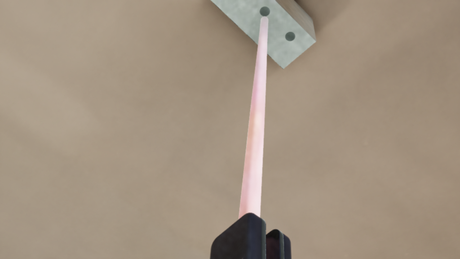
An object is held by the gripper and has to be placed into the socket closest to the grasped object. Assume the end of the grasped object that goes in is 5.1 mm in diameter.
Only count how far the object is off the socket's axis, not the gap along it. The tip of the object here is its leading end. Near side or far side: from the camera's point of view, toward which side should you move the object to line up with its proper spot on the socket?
Far side
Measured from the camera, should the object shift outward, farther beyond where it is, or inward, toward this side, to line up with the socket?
Outward
